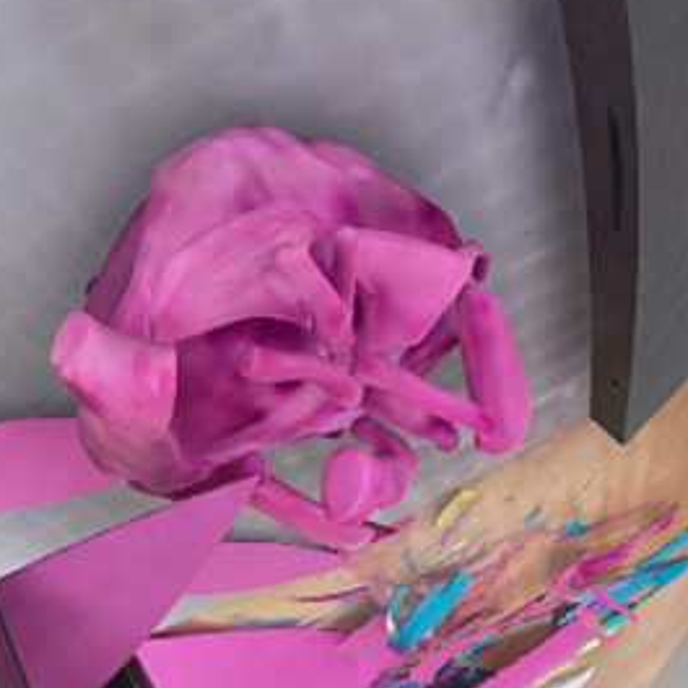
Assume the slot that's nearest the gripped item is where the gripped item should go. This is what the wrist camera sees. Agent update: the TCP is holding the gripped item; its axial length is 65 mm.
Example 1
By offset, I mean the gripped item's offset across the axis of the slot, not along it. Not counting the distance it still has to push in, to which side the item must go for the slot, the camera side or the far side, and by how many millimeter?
To the far side, 5.1 mm.
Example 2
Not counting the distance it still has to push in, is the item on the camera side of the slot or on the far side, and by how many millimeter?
On the camera side, 5.1 mm.
